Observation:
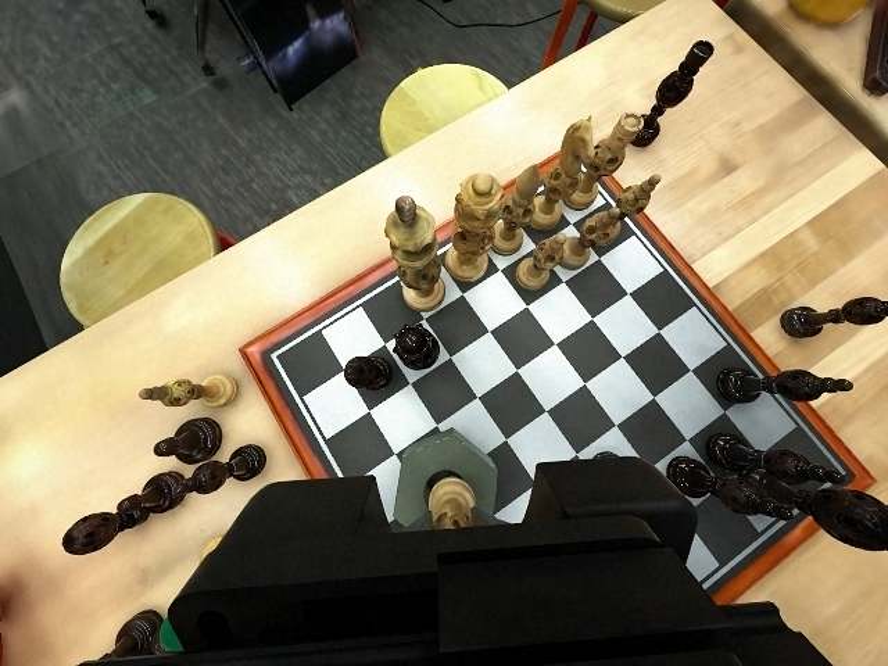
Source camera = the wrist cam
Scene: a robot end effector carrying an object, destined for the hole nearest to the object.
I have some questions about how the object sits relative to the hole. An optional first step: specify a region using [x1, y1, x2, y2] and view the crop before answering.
[400, 410, 540, 550]
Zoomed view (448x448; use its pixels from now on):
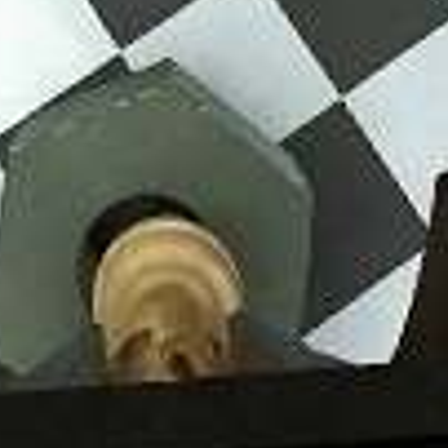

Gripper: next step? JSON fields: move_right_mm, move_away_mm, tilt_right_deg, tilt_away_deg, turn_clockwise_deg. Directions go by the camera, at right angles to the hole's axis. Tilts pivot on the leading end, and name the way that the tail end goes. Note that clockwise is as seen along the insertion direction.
{"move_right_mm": -3.9, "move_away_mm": 1.5, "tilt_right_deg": 1, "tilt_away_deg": 0, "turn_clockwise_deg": 0}

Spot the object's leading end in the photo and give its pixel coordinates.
[169, 293]

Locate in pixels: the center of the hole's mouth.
[148, 269]

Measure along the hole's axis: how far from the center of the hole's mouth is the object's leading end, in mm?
15.9 mm

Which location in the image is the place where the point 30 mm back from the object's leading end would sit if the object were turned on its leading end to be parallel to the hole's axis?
[172, 371]

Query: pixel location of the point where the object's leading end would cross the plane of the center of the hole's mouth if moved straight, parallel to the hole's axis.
[167, 262]

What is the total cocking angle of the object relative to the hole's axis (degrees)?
1 deg
